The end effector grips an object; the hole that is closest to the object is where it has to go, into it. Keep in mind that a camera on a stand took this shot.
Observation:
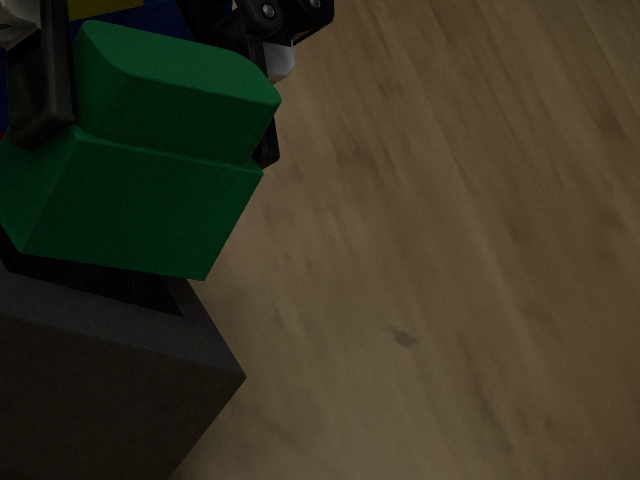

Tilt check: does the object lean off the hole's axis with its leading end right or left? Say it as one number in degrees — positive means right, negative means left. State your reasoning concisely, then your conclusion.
Leading end at (92, 234)
50 mm back along its center line: (170, 87)
If it were straight, that would be at (192, 98)
The difference has a component of 23.6 px left
At about 3.69 px/mm, that's 23.6 / 3.69 = 6.4 mm
Its rear end leans asin(6.4 / 50) = 7° that way, so its leading end points right
Final answer: 7
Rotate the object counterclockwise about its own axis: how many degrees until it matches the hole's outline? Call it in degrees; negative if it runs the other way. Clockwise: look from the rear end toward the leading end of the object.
1
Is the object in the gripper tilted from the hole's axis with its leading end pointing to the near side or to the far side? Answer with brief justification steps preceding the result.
Leading end at (92, 234)
50 mm back along its center line: (170, 87)
If it were straight, that would be at (192, 98)
The difference has a component of 2.3 px to the near side
At about 1.25 px/mm, that's 2.3 / 1.25 = 1.8 mm
Its rear end leans asin(1.8 / 50) = 2° that way, so its leading end points to the far side
Final answer: Far side
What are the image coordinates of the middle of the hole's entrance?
(76, 257)
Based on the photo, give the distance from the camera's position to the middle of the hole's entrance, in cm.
73.1 cm
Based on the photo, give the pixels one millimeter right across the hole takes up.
3.6
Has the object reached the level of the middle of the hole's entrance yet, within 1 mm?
No
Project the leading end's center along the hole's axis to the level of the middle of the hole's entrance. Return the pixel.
(74, 259)
